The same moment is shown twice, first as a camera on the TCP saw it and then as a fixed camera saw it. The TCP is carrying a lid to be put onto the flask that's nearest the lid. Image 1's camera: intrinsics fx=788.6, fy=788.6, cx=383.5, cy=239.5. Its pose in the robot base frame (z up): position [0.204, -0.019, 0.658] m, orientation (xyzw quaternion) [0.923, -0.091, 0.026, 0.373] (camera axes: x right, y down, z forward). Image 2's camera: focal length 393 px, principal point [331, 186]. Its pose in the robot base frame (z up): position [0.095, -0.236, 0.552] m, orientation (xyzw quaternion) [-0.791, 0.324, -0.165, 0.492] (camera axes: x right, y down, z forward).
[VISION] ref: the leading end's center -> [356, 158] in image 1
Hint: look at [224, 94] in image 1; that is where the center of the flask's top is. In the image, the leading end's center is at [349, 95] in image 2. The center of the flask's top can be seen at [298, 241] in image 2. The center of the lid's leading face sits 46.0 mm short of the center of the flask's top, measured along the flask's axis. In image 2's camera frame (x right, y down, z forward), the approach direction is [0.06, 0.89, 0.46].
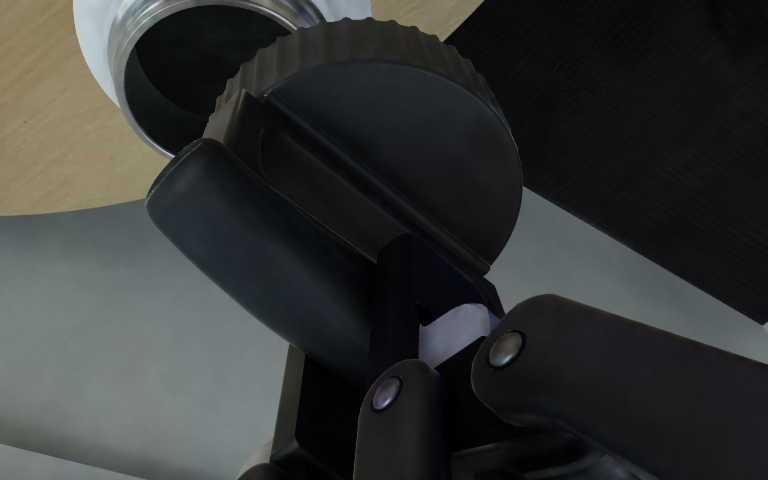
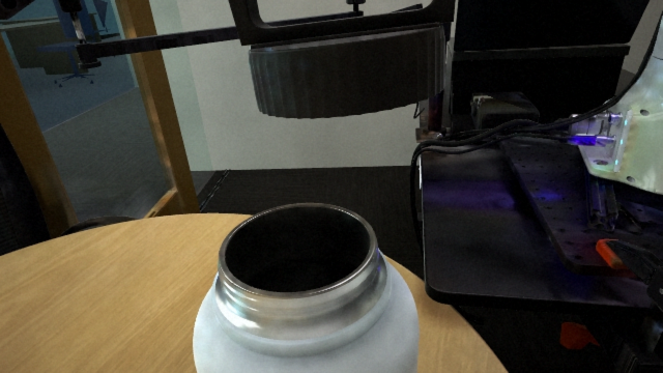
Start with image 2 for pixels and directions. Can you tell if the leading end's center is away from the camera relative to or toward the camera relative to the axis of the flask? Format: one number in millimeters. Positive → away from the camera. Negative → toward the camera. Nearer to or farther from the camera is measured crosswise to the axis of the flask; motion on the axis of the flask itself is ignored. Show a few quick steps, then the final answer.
Image 2: leading end at [349, 95], flask at [298, 241]
Image 1: leading end at [356, 158], flask at [224, 94]
Let g be the gap along the axis, d the offset away from image 2's camera, and s the offset to the right in image 2
s ≈ 22.8 mm
In image 2 it looks 51.1 mm out along the axis: 0.82 g + 0.57 d - 0.05 s = 51.1
In image 1 it looks 11.7 mm out along the axis: 0.54 g - 0.78 d + 0.3 s = 11.7
Solving: g = 45.9 mm, d = 25.6 mm
So: +25.6
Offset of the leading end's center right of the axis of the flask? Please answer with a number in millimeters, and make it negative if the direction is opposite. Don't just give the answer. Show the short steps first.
Leading end at [349, 95], flask at [298, 241]
Gap along the axis ≈ 46.0 mm
Pushed straight on, it lands at [353, 202]
Its miss has a component of 57.4 px right
Scale that way ≈ 2.51 px/mm
Offset = 57.4 / 2.51 = 22.9 mm
So: +22.9
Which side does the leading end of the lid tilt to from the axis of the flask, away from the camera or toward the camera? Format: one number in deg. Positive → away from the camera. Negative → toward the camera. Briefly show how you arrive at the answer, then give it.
If it were straight, the lid would be seen about 75° from end-on
It's seen about 80° from end-on
Its tail end leans 80 - 75 = 5° away from the camera, so its leading end points toward the camera
So: -5
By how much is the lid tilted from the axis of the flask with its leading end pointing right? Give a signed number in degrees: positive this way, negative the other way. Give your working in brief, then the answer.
Leading end at [349, 95]
30 mm back along its center line: [340, 7]
If it were straight, that would be at [346, 7]
The difference has a component of 5.4 px left
At about 2.93 px/mm, that's 5.4 / 2.93 = 1.8 mm
Its tail end leans asin(1.8 / 30) = 3° that way, so its leading end points right
So: +3
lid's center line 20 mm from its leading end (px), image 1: [363, 208]
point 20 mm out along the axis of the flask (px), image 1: [222, 137]
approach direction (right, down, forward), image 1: [-0.12, -0.68, 0.72]
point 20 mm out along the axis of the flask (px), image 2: [292, 193]
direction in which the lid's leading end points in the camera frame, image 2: [0.12, 0.91, 0.39]
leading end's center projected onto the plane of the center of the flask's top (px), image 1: [341, 55]
